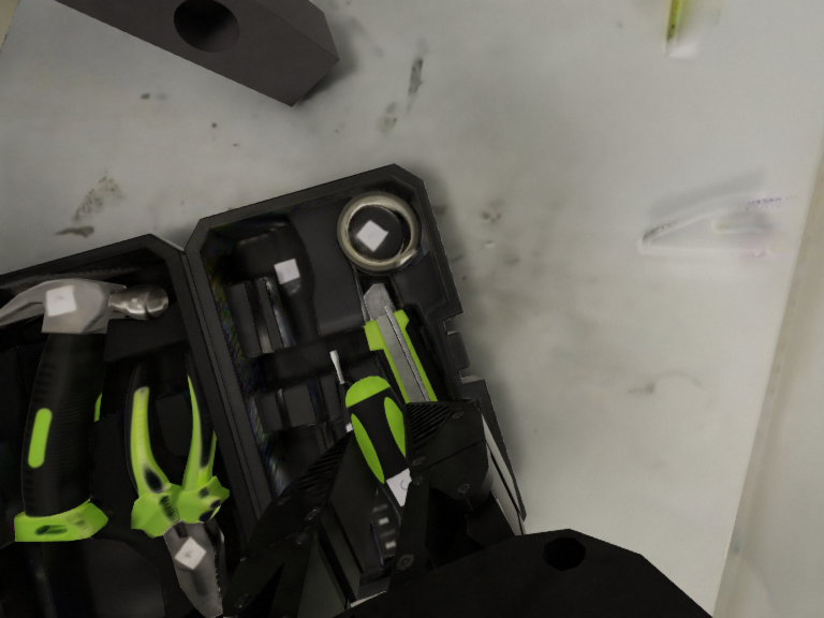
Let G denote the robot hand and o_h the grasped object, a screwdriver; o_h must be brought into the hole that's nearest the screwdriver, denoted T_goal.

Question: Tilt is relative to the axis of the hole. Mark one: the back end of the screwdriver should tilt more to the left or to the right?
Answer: left
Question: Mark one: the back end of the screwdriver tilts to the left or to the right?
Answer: right
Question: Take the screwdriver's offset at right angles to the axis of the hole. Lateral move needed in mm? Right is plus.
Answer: -16 mm
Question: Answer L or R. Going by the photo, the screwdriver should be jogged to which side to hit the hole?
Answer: L
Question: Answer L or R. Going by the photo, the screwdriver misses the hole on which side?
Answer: R
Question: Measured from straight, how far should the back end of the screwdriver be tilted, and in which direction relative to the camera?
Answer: 10°, away from the camera
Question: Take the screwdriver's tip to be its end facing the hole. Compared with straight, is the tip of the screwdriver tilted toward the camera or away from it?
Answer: The tip is tilted 10° away from the camera.
